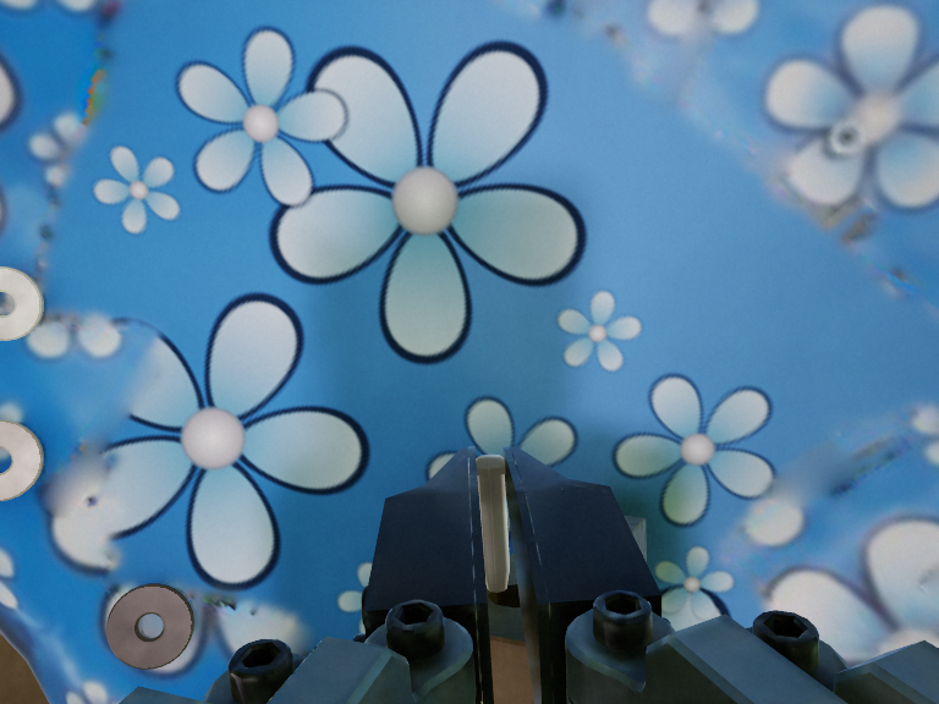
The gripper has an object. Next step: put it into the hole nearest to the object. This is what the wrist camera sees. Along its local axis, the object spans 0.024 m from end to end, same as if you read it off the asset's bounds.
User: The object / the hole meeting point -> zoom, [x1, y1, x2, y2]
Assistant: [410, 454, 660, 704]
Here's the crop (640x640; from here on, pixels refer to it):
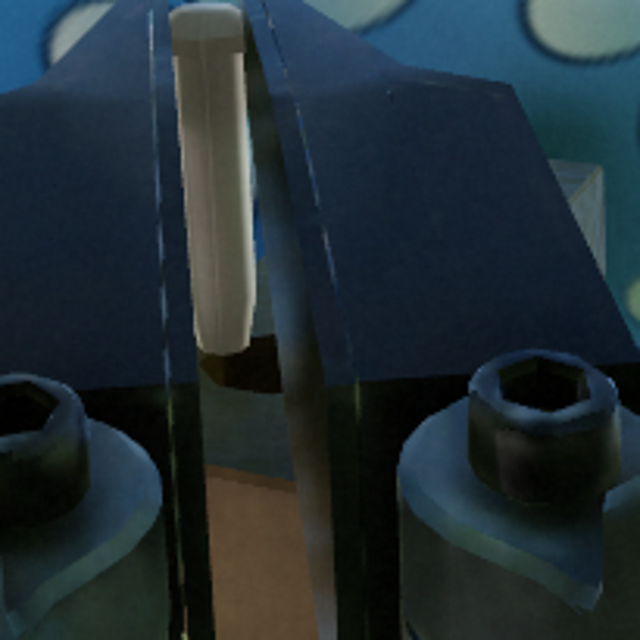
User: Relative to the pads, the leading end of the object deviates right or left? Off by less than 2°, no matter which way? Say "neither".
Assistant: neither
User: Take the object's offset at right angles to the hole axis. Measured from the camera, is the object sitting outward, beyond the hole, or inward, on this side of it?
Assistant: Outward
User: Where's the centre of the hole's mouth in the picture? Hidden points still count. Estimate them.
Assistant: (272, 363)
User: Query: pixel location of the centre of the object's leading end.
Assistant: (223, 345)
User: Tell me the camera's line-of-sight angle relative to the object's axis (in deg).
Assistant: 68°
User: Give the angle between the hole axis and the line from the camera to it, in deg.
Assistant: 67°
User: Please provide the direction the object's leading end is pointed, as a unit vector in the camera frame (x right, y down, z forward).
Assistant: [0.06, 1.00, 0.07]
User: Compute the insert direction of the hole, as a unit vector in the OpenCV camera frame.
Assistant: [0.04, 1.00, 0.08]
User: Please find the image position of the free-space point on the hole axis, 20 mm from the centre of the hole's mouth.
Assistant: (261, 72)
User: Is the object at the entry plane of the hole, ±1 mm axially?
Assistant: Yes
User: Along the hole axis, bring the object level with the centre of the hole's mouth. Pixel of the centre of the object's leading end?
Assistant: (223, 347)
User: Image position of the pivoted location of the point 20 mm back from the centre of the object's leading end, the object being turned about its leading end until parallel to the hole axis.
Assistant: (212, 60)
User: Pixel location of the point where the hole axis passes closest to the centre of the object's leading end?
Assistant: (272, 361)
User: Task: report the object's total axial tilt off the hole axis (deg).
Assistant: 1°
